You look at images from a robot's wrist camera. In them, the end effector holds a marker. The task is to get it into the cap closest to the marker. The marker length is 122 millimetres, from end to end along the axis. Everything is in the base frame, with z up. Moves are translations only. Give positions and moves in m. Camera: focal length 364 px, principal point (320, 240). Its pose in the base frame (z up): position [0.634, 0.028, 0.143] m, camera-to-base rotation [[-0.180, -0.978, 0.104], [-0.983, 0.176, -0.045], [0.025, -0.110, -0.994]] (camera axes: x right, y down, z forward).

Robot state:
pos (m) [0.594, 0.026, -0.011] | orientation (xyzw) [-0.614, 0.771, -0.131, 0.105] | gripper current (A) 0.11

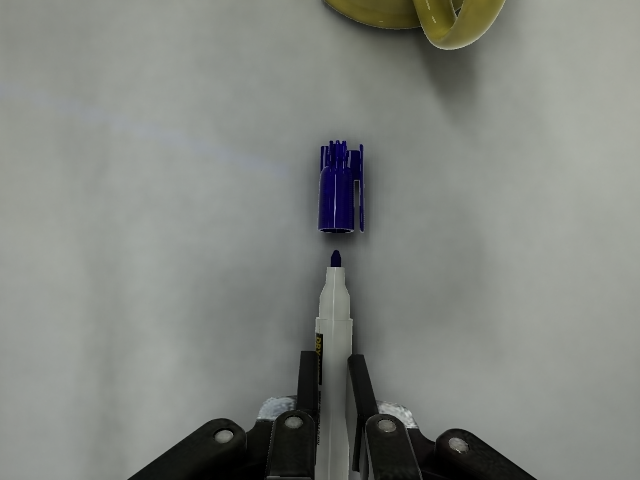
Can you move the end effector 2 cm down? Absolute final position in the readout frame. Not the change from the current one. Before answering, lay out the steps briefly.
Now at [0.594, 0.026, -0.011]
Move by [0.000, 0.000, -0.020]
x: 0.594 + 0.000 = 0.594
y: 0.026 + 0.000 = 0.026
z: -0.011 - 0.020 = -0.031
Final answer: [0.594, 0.026, -0.031]
